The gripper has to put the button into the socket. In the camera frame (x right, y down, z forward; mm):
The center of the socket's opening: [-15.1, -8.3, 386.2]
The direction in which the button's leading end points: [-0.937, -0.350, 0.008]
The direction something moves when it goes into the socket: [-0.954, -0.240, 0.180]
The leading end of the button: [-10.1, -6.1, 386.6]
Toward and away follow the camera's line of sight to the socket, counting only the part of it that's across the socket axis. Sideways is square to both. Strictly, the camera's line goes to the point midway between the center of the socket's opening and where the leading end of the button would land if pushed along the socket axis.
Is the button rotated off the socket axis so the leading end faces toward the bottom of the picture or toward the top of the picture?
Up
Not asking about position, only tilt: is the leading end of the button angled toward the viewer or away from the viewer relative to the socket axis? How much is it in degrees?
Toward, 10°
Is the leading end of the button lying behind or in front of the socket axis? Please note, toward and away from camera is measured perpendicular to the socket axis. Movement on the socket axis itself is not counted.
Behind
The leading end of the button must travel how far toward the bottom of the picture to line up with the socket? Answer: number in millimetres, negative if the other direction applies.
-0.9
